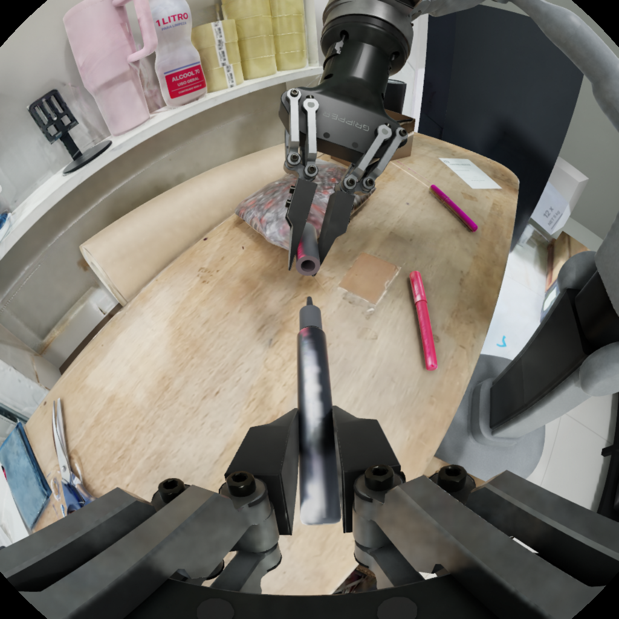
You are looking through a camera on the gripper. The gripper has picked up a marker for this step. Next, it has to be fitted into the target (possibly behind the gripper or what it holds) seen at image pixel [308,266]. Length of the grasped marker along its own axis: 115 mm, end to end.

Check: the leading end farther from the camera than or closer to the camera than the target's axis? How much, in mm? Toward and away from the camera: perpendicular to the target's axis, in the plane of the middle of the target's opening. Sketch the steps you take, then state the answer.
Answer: Leading end at (309, 297), target at (308, 266)
Gap along the axis ≈ 25.1 mm
Pushed straight in, it lands at (307, 271)
Its miss has a component of 5.8 px farther from the camera
Scale that way ≈ 1.29 px/mm
Offset = 5.8 / 1.29 = 4.5 mm
Answer: Farther, 4.5 mm
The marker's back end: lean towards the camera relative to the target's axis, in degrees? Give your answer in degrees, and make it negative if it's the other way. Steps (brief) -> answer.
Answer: If it were straight, the marker would be seen about 41° from end-on
It's seen about 41° from end-on
Its back end leans 41 - 41 = 0°
Answer: 0
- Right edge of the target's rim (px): (315, 265)
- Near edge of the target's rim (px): (307, 259)
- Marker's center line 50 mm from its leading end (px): (313, 371)
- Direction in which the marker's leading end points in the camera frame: [-0.03, -0.68, 0.73]
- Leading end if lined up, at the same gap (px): (309, 291)
